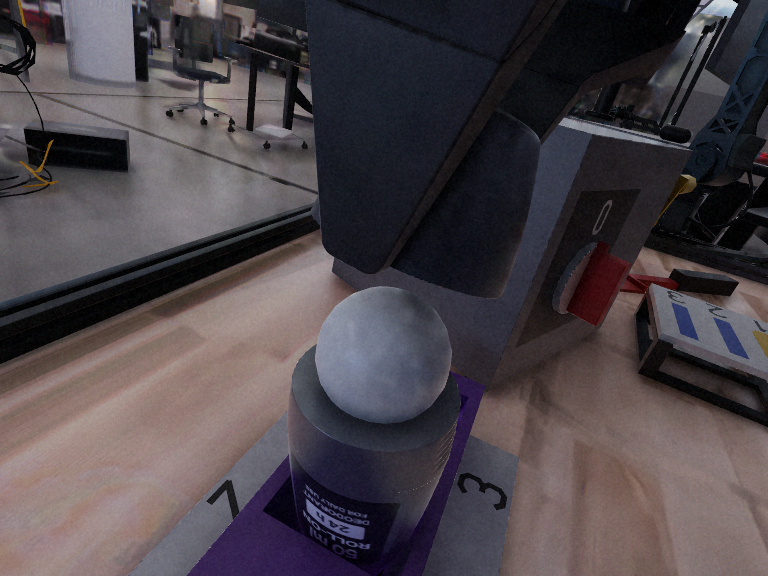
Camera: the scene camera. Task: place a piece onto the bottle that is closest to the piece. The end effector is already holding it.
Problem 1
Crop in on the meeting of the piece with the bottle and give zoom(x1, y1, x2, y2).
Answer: zoom(260, 30, 620, 390)
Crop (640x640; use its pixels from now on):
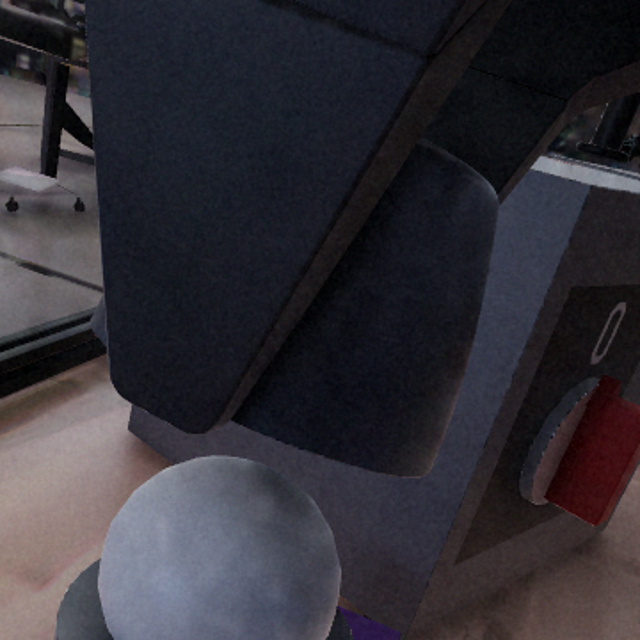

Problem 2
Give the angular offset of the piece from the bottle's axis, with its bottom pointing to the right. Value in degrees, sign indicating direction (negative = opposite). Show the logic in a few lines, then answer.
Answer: Bottom at [261, 391]
10 mm back along its center line: [295, 316]
If it were straight, that would be at [281, 314]
The difference has a component of 13.8 px to the right
At about 8.36 px/mm, that's 13.8 / 8.36 = 1.7 mm
Its rear end leans asin(1.7 / 10) = 10° that way, so its bottom points to the left
So: -10

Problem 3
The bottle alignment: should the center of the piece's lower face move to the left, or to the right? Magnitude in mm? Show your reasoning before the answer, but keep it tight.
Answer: Bottom at [261, 391], bottle at [244, 474]
Gap along the axis ≈ 11.7 mm
Pushed straight on, it lands at [241, 471]
Its miss has a component of 4.0 px to the left
Scale that way ≈ 7.63 px/mm
Offset = 4.0 / 7.63 = 0.5 mm
So: 0.5 mm right

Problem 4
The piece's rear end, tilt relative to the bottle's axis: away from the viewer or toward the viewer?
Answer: Away

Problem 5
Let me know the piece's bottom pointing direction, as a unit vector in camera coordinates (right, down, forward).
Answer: [-0.39, 0.88, 0.27]
